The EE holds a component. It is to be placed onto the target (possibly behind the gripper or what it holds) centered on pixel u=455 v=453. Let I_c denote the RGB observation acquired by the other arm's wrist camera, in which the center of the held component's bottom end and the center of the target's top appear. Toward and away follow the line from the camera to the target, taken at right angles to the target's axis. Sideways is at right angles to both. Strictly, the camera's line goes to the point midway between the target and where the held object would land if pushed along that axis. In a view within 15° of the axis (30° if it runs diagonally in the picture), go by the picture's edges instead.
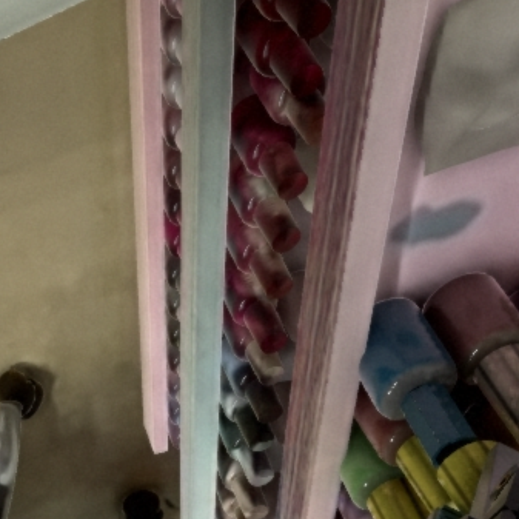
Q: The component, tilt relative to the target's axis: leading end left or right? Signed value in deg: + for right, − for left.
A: -3
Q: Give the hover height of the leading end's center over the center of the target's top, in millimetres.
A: 5.0
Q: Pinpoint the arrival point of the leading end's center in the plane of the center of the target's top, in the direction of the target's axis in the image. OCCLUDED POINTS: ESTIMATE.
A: (462, 453)
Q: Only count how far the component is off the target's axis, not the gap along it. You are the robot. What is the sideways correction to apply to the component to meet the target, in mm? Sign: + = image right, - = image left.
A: -1.8 mm
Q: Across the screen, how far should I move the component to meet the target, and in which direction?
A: 1.8 mm to the left
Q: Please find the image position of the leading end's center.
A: (467, 462)
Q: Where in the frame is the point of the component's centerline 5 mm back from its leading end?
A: (474, 471)
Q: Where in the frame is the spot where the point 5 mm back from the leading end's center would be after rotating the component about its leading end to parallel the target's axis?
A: (473, 471)
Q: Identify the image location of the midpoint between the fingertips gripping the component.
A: (492, 500)
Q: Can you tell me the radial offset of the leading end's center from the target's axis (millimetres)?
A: 2.7
